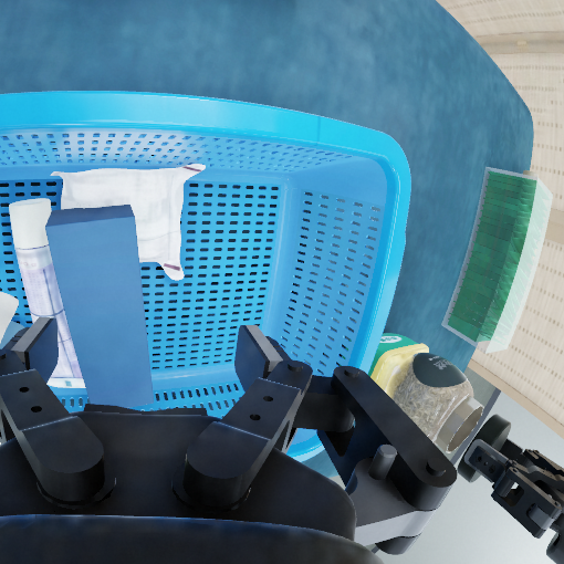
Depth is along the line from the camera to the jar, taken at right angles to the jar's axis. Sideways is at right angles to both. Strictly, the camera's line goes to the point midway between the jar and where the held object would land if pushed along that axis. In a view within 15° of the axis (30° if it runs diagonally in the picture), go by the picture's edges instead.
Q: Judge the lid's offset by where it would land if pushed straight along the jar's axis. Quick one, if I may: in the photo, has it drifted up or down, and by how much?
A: Down, 2.3 mm
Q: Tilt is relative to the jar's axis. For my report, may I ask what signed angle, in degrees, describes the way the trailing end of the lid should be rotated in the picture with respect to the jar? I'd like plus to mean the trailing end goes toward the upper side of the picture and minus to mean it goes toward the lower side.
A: -5°
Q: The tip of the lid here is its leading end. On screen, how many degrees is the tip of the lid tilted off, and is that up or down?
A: 5°, down
